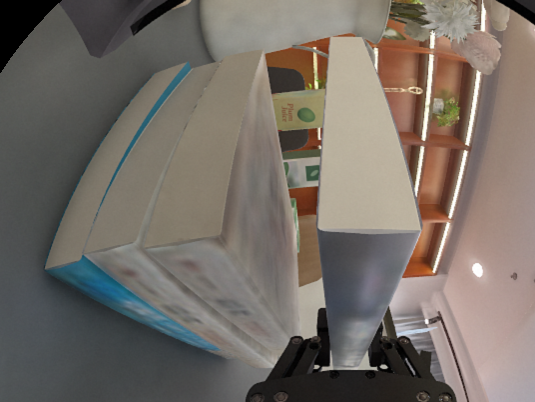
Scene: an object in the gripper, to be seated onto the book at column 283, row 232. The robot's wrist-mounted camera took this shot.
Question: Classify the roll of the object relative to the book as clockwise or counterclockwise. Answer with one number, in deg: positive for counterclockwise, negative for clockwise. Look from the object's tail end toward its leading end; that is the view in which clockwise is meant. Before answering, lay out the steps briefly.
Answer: Across its leading end, its midline runs from (330, 352) to (333, 158)
Matched to the book, that would run from (330, 353) to (333, 154)
So it's rolled about 3° clockwise
So: -3

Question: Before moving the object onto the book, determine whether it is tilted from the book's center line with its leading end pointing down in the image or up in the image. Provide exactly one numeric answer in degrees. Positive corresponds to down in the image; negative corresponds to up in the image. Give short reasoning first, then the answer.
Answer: Leading end at (332, 231)
20 mm back along its center line: (360, 231)
If it were straight, that would be at (360, 229)
The difference has a component of 2.0 px down in the image
At about 1.4 px/mm, that's 2.0 / 1.4 = 1.4 mm
Its tail end leans asin(1.4 / 20) = 4° that way, so its leading end points up in the image
So: -4

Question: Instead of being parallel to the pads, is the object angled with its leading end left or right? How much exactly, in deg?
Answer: Left, 90°

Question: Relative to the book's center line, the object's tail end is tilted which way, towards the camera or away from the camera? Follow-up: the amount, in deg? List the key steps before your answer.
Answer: If it were straight, the object would be seen about 93° from end-on
It's seen about 89° from end-on
Its tail end leans 93 - 89 = 4° towards the camera, so its leading end points away from the camera
So: Towards, 4°

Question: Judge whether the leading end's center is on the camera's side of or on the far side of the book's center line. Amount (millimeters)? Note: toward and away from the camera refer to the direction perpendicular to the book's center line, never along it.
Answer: Hard to tell from this view: somewhere between 21.0 mm to the camera's side and 5.0 mm to the far side. I'd look again from closer, or from another side.

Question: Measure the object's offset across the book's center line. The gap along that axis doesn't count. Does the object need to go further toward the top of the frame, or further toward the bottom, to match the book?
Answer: Further toward the top

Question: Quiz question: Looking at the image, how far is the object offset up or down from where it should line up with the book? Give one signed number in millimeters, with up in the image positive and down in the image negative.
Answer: -2.5 mm
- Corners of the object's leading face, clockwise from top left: (330, 36), (335, 231), (333, 375), (315, 230)
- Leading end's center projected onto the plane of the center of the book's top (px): (281, 236)
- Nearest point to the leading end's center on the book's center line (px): (331, 228)
